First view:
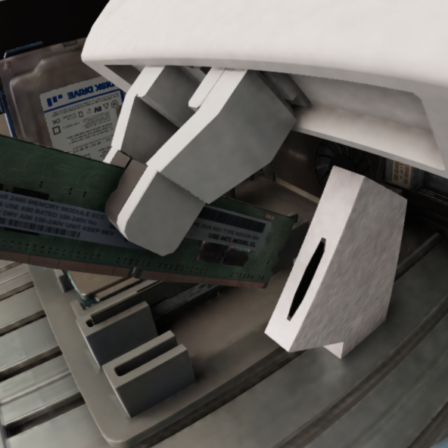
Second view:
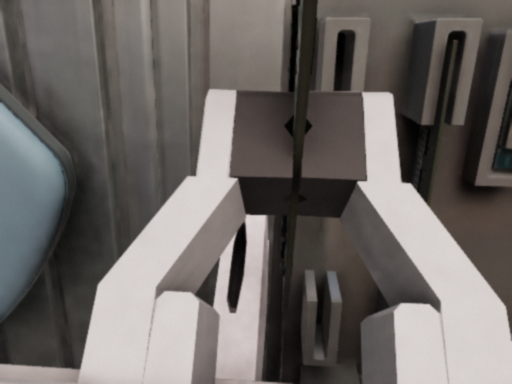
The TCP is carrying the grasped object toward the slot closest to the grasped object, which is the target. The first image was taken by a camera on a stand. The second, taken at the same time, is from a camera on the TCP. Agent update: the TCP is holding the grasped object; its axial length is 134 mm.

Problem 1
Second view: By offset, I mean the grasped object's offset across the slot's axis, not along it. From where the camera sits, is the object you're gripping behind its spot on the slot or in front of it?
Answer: In front

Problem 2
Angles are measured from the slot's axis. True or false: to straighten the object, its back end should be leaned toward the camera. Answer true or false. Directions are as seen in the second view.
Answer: false

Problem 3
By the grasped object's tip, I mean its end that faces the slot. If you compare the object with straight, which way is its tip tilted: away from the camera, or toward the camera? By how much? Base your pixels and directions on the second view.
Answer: Away from the camera, 2.0 degrees

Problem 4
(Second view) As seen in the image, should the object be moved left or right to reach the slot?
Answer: Left

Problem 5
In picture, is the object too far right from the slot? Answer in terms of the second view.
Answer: Yes
